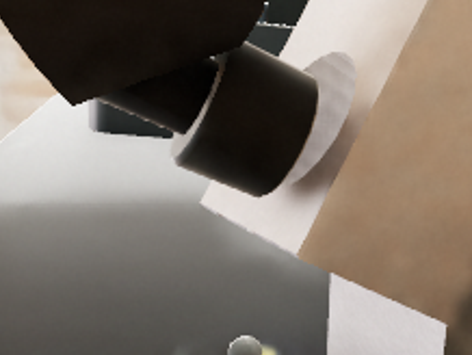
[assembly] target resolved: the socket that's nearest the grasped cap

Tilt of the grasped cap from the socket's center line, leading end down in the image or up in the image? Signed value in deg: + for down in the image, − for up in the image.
-5
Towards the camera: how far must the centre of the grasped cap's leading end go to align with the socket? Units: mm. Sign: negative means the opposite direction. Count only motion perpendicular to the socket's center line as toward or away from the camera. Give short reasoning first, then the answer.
Leading end at (288, 138), socket at (303, 119)
Gap along the axis ≈ 4.2 mm
Pushed straight in, it lands at (311, 151)
Its miss has a component of 23.2 px towards the camera
Scale that way ≈ 2.8 px/mm
Offset = 23.2 / 2.8 = 8.3 mm
=> -8.3
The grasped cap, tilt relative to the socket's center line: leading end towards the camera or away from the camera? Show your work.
Leading end at (288, 138)
10 mm back along its center line: (226, 110)
If it were straight, that would be at (231, 106)
The difference has a component of 3.9 px away from the camera
At about 2.54 px/mm, that's 3.9 / 2.54 = 1.5 mm
Its rear end leans asin(1.5 / 10) = 9° that way, so its leading end points towards the camera
=> Towards
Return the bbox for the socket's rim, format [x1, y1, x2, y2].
[255, 51, 355, 190]
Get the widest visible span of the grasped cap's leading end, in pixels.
134
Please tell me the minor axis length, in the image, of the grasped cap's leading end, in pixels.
38
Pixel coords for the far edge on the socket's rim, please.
(275, 103)
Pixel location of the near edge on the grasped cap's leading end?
(305, 150)
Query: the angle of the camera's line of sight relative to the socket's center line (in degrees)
65
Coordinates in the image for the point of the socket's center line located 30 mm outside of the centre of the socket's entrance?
(129, 15)
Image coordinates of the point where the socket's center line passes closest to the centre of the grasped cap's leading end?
(282, 106)
